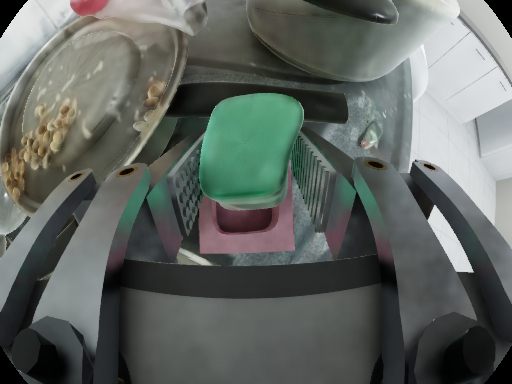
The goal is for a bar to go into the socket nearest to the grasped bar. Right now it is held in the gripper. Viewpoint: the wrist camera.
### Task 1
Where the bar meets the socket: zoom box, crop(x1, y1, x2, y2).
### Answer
crop(150, 50, 360, 260)
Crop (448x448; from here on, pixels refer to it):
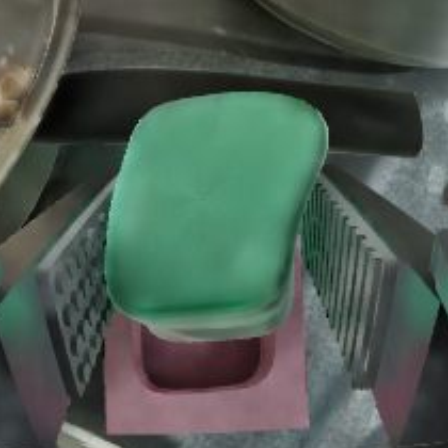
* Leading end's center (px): x=217, y=252
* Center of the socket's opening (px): x=204, y=309
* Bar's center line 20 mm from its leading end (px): x=216, y=232
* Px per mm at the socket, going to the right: 3.3
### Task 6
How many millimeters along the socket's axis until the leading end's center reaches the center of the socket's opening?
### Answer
Hard to tell when looking along the axis: probably 15 to 29 mm. A look from the side would settle it.
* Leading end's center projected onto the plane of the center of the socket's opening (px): x=213, y=268
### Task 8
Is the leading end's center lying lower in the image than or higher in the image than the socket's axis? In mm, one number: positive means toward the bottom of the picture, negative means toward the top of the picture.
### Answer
-12.5
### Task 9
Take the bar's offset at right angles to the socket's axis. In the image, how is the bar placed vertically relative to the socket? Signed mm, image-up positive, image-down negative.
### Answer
+12.5 mm
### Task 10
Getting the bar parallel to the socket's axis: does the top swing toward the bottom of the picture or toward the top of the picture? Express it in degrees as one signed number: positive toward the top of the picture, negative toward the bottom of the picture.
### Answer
2
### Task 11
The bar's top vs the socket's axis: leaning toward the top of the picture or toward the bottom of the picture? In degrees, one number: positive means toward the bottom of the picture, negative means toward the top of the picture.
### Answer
2
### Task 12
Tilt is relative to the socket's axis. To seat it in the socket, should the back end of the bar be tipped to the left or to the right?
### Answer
right
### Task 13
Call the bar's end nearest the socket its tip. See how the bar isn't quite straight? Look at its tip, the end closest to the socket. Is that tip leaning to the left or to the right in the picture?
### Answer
Right
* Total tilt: 5°
